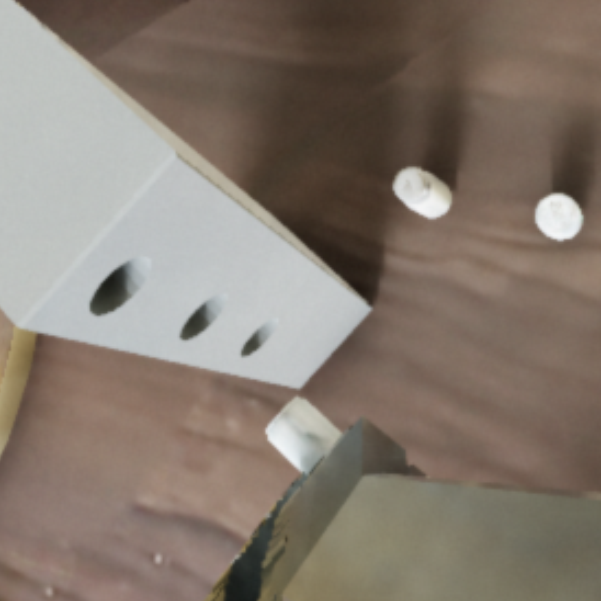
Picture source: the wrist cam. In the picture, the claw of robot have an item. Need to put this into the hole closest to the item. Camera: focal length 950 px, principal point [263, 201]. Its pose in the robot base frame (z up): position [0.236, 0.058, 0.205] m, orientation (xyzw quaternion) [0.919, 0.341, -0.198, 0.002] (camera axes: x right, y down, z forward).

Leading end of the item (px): [281, 414]
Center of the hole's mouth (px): [204, 317]
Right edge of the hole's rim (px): [226, 294]
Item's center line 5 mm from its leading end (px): [311, 442]
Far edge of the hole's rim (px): [210, 324]
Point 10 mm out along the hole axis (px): [252, 365]
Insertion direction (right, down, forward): [-0.69, -0.63, 0.36]
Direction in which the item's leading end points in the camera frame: [-0.72, -0.64, 0.27]
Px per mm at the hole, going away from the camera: 2.3
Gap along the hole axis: 19.7 mm
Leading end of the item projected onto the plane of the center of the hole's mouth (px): [178, 308]
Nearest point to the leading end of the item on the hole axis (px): [301, 415]

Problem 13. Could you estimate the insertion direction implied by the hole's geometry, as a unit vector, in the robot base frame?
[-1.00, 0.00, 0.00]

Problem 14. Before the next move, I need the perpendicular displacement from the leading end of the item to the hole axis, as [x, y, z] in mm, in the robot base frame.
[0.0, -1.2, -9.7]

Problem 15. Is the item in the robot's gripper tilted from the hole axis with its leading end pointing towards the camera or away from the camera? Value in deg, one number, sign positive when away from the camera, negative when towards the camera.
-5.3

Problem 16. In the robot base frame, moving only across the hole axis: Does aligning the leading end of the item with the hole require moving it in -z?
Yes

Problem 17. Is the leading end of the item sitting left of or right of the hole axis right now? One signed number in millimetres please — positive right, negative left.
-1.7

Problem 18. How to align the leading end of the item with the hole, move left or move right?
Right

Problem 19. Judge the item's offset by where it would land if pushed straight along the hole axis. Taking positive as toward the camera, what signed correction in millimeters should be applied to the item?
-9.7 mm

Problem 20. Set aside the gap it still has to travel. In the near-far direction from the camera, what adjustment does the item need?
Move it farther from the camera.
